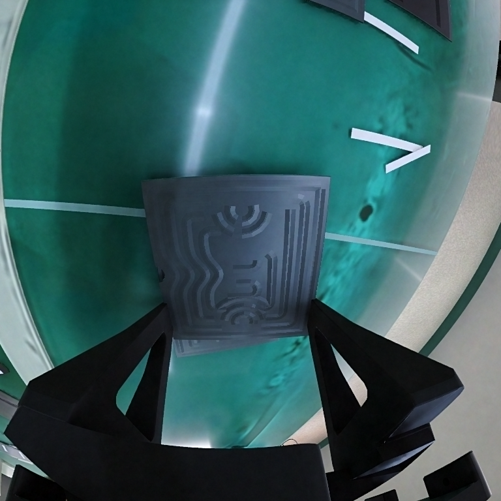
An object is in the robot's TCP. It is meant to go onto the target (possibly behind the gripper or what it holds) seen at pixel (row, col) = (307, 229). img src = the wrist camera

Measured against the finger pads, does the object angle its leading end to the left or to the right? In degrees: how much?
Can't tell exactly from this view: probably between 6 deg left and 41 deg right. A closer look or another angle would help.

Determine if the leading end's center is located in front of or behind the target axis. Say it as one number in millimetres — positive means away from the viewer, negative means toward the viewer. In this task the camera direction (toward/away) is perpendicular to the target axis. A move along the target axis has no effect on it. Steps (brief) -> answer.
Leading end at (238,271), target at (229,307)
Gap along the axis ≈ 14.4 mm
Pushed straight on, it lands at (230,253)
Its miss has a component of 50.9 px toward the viewer
Scale that way ≈ 1.51 px/mm
Offset = 50.9 / 1.51 = 33.7 mm
So: -33.7

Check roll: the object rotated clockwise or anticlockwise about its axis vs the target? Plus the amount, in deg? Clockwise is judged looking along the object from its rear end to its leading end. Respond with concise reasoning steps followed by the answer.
Across its leading end, its midline runs from (157,272) to (318,268)
Matched to the target, that would run from (157,268) to (318,272)
So it's rolled about 3° anticlockwise
So: anticlockwise, 3 deg

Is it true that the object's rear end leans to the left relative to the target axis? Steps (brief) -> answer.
Leading end at (238,271)
10 mm back along its center line: (238,284)
If it were straight, that would be at (244,285)
The difference has a component of 5.5 px to the left
At about 2.6 px/mm, that's 5.5 / 2.6 = 2.1 mm
Its rear end leans asin(2.1 / 10) = 12° that way, so its leading end points to the right
So: yes

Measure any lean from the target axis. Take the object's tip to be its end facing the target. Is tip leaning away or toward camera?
away

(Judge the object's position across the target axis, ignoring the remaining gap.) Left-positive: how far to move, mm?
9.6 mm
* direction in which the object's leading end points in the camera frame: [-0.05, -0.45, 0.89]
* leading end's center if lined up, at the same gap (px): (236,326)
